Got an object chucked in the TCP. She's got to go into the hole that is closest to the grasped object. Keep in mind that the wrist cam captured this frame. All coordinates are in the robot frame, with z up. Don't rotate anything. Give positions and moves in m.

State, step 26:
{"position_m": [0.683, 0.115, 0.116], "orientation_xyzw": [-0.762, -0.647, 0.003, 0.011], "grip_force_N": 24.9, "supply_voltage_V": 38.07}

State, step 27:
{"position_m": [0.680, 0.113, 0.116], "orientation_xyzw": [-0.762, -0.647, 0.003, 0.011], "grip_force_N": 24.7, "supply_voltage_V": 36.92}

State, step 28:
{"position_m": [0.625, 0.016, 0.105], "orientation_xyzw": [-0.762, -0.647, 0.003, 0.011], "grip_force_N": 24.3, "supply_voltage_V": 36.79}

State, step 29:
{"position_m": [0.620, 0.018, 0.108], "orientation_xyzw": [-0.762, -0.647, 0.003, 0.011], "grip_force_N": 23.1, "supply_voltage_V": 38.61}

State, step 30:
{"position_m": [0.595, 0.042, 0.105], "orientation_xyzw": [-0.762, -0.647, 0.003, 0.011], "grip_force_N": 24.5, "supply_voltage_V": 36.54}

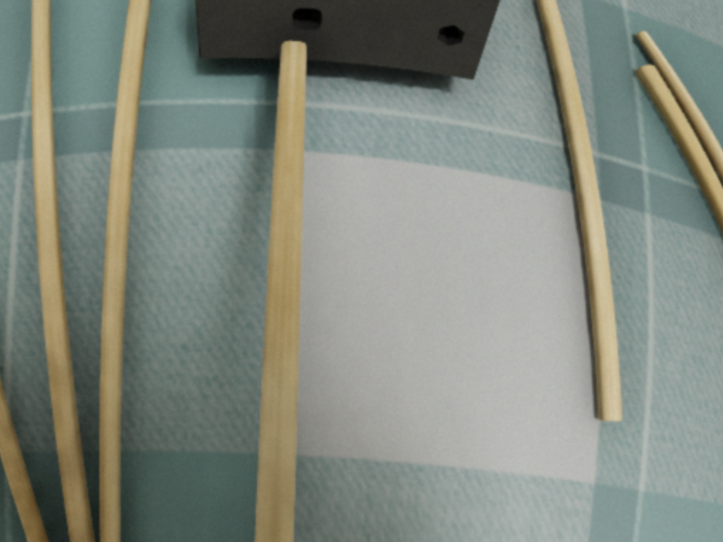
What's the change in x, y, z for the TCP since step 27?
[-0.085, -0.071, -0.011]
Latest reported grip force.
24.5 N
